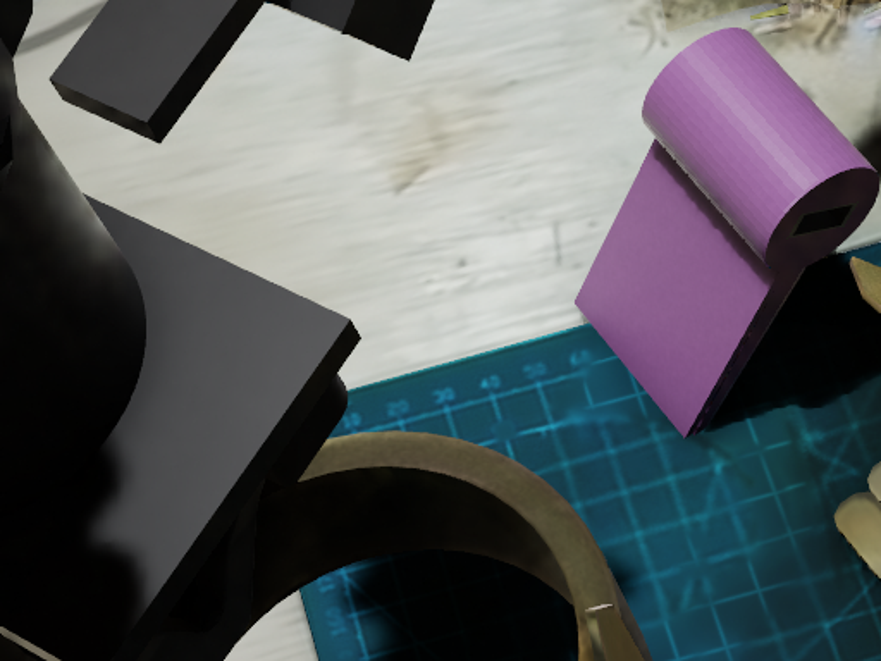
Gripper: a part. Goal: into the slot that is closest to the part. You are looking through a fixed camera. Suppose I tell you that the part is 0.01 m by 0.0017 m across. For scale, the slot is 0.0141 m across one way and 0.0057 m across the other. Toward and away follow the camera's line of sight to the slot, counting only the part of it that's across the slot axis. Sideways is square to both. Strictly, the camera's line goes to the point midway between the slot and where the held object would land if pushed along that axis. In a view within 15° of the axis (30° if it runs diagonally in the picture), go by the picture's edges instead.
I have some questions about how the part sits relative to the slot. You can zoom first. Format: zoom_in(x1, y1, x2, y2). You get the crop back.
zoom_in(701, 120, 881, 300)
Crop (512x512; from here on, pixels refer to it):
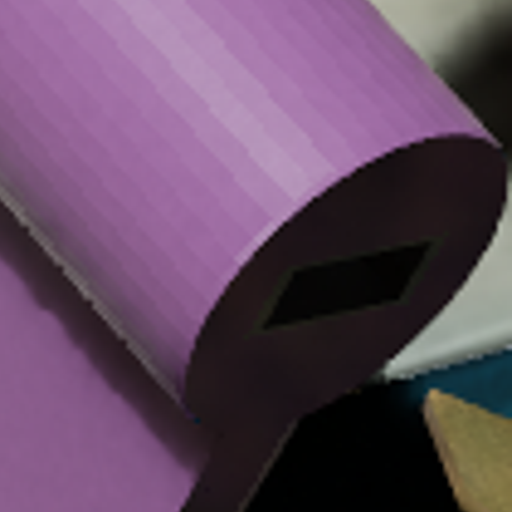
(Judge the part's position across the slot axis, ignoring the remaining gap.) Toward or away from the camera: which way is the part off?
Away from the camera
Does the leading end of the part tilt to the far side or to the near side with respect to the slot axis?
Far side
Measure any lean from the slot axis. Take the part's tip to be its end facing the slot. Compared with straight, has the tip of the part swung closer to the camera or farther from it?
farther
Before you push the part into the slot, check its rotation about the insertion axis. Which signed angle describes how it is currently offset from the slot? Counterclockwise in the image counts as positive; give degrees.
+11°
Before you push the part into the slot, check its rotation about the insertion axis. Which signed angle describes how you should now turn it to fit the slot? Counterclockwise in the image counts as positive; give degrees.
-11°
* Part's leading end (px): (429, 400)
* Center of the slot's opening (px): (347, 285)
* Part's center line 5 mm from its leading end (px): (476, 442)
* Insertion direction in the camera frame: [-0.54, -0.69, 0.48]
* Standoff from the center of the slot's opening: 10.0 mm
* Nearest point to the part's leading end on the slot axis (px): (433, 382)
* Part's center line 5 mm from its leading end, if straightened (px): (472, 449)
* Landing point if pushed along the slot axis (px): (343, 303)
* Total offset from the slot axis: 2.1 mm
